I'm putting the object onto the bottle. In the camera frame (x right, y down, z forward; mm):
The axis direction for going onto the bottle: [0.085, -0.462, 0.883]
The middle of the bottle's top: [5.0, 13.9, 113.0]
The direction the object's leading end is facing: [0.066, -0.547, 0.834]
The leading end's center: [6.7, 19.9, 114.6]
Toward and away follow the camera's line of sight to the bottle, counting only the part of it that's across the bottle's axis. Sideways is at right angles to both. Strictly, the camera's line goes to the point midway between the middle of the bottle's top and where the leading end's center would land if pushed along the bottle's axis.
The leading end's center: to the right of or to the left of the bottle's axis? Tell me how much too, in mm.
2.1 mm right
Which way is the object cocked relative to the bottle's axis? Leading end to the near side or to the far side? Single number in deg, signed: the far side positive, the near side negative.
-6
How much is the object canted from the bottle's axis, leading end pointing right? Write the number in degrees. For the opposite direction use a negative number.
-1
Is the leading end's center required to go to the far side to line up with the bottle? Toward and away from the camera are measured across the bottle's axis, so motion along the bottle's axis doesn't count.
no
